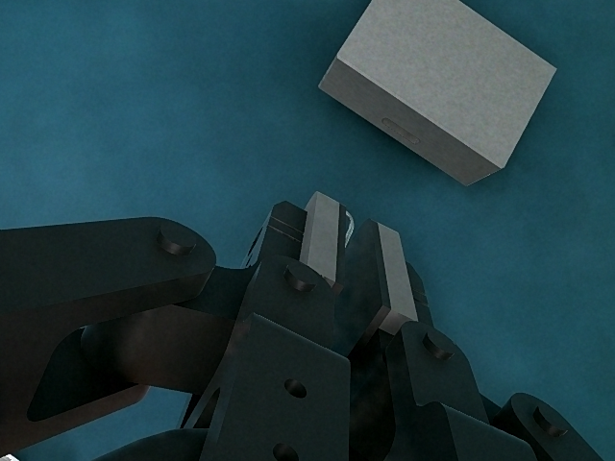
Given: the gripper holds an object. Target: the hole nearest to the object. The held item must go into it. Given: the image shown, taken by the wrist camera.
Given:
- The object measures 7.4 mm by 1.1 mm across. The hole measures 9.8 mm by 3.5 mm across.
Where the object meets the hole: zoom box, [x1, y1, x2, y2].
[290, 60, 470, 240]
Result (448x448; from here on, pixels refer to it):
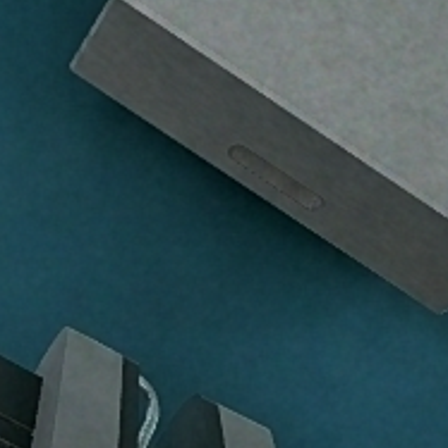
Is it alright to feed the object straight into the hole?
Not yet. Tilt the object's rear end 5.9° left and 10.5° away from the camera, pivoting on its leading end. Move the object 2 mm right. Then slide it straight in.
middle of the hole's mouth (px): (276, 178)
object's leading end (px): (135, 373)
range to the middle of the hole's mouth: 15.9 cm
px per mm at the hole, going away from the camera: 4.6
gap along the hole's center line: 25 mm
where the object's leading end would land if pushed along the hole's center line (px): (260, 166)
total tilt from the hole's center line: 12.0°
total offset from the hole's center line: 2 mm
